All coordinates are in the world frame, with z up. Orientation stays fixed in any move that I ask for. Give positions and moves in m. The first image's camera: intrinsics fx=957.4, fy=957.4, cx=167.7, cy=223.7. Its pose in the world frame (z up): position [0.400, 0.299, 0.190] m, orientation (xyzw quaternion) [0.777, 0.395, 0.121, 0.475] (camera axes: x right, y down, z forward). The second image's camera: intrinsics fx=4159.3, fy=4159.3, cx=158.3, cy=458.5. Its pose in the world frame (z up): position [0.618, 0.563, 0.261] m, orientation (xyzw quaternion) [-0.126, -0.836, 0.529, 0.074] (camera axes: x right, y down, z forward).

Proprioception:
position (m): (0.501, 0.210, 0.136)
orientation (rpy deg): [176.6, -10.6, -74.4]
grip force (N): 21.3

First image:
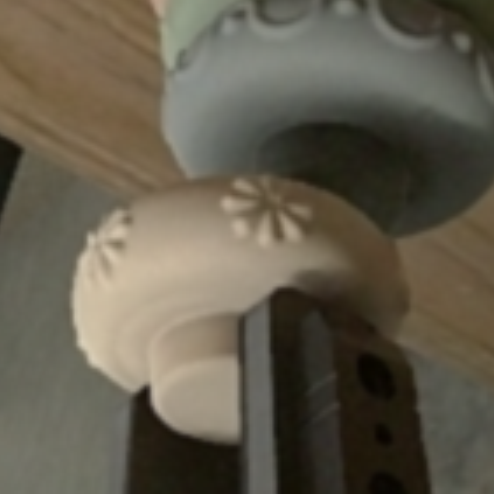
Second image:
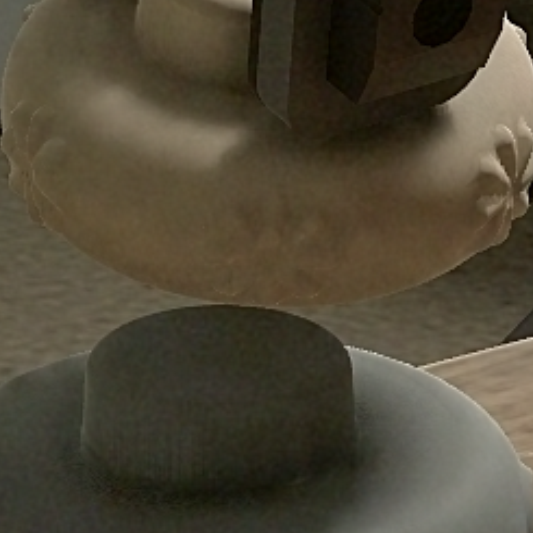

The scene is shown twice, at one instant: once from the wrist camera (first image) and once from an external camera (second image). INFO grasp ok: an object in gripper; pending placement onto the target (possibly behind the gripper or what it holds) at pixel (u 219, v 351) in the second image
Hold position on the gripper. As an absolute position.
(0.501, 0.210, 0.136)
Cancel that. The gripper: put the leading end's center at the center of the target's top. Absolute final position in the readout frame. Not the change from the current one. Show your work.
Now at (0.501, 0.210, 0.136)
Move by (0.008, 0.010, -0.012)
x: 0.501 + 0.008 = 0.509
y: 0.210 + 0.010 = 0.220
z: 0.136 - 0.012 = 0.124
Final answer: (0.509, 0.220, 0.124)
